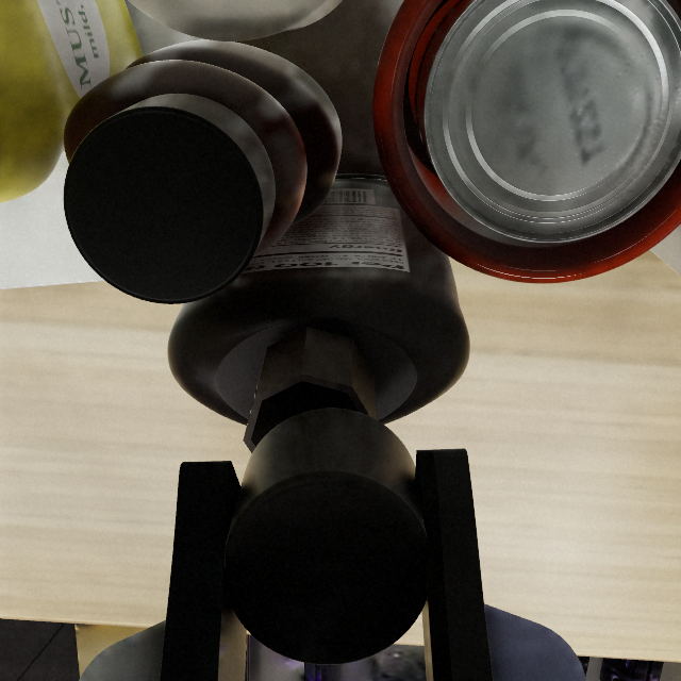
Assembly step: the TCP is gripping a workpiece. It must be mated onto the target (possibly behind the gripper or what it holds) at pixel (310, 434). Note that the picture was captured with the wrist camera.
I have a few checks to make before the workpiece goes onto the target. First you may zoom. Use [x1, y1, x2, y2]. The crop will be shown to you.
[190, 210, 590, 610]
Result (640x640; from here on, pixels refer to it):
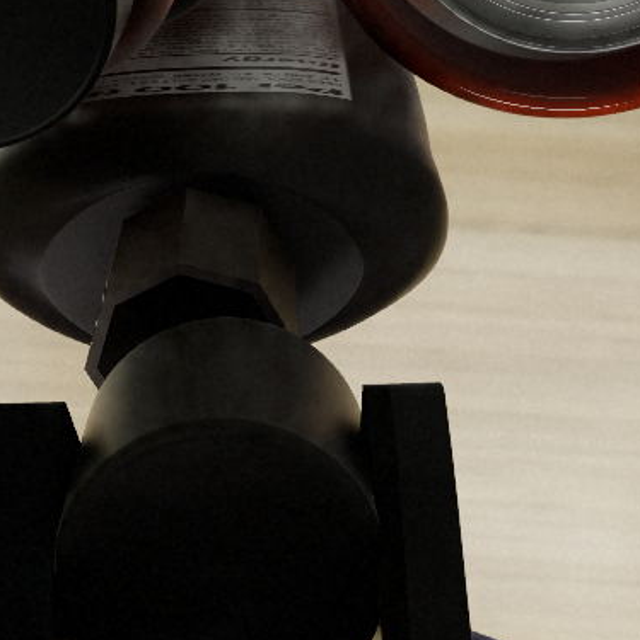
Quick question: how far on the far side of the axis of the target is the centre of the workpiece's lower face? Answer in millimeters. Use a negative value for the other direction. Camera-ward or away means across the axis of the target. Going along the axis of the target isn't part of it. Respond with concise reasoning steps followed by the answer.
Leading end at (225, 452), target at (192, 359)
Gap along the axis ≈ 16.4 mm
Pushed straight on, it lands at (228, 376)
Its miss has a component of 13.7 px further from the camera
Scale that way ≈ 7.48 px/mm
Offset = 13.7 / 7.48 = 1.8 mm
=> 1.8
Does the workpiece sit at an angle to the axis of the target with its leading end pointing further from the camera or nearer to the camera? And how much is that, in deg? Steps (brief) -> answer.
If it were straight, the workpiece would be seen about 33° from end-on
It's seen about 24° from end-on
Its rear end leans 33 - 24 = 9° nearer to the camera, so its leading end points further from the camera
=> 9° further
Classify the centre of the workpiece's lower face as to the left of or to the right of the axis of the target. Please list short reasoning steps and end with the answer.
Leading end at (225, 452), target at (192, 359)
Gap along the axis ≈ 16.4 mm
Pushed straight on, it lands at (228, 376)
Its miss has a component of 38.0 px to the right
Scale that way ≈ 8.53 px/mm
Offset = 38.0 / 8.53 = 4.5 mm
=> Right
